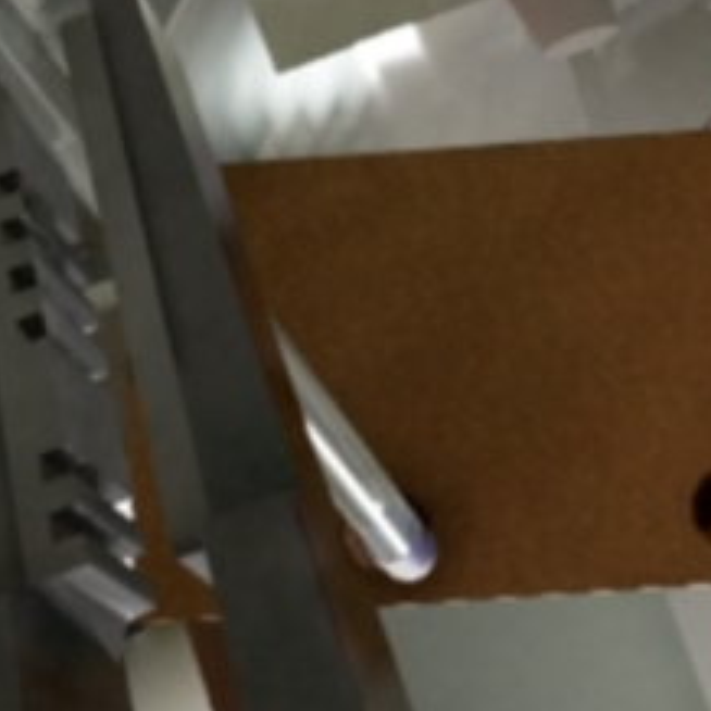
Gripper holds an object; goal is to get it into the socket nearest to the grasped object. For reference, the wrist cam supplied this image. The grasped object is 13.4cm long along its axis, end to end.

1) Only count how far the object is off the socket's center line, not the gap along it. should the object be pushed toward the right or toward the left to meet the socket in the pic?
toward the left
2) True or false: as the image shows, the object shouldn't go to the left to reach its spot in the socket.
False
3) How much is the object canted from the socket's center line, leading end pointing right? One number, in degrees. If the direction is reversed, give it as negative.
13
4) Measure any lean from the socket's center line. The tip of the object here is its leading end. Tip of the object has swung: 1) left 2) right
2
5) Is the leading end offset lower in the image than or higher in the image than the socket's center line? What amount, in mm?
Lower, 3 mm
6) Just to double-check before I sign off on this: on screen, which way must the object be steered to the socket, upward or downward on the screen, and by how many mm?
Upward, 3 mm
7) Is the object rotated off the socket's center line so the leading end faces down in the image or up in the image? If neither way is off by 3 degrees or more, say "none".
Down
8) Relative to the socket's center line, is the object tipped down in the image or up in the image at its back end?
Up
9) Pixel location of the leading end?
[410, 553]
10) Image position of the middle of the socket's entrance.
[388, 531]
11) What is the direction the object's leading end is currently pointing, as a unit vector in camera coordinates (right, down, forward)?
[0.26, 0.55, 0.79]
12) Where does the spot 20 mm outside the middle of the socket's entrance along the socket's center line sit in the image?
[383, 538]
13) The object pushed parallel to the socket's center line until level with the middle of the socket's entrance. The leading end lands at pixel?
[410, 552]
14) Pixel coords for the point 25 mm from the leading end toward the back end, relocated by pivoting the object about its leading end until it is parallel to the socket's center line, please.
[407, 565]
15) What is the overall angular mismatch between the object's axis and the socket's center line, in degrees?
24 degrees
